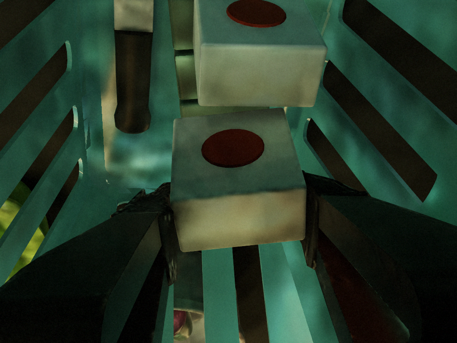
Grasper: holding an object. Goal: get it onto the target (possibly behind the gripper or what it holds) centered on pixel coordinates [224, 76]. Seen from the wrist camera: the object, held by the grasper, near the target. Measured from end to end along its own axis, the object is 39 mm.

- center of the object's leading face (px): (230, 137)
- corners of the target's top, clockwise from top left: (173, 55), (272, 49), (270, 95), (178, 101)
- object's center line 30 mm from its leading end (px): (238, 199)
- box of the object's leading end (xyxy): [173, 105, 284, 167]
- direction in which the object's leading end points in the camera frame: [-0.06, -0.63, 0.78]
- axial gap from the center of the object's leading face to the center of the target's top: 32 mm
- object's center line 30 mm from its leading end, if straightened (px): (241, 204)
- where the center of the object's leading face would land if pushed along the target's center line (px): (222, 83)
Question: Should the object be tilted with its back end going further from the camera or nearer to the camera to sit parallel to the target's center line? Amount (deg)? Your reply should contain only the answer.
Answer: further, 4°
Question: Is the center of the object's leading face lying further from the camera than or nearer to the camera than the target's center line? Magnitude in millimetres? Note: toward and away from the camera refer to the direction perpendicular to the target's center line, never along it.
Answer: further, 3 mm
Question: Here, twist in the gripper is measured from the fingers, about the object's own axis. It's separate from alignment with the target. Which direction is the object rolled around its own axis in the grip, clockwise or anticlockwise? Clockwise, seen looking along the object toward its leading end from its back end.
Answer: anticlockwise
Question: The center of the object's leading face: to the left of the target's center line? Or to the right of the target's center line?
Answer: left
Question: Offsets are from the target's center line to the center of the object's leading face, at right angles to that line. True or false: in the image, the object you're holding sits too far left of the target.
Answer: True
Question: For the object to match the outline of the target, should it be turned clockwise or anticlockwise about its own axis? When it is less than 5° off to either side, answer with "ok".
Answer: ok
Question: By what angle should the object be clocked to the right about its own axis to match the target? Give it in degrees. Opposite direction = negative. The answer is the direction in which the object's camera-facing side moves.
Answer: 3
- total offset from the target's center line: 3 mm
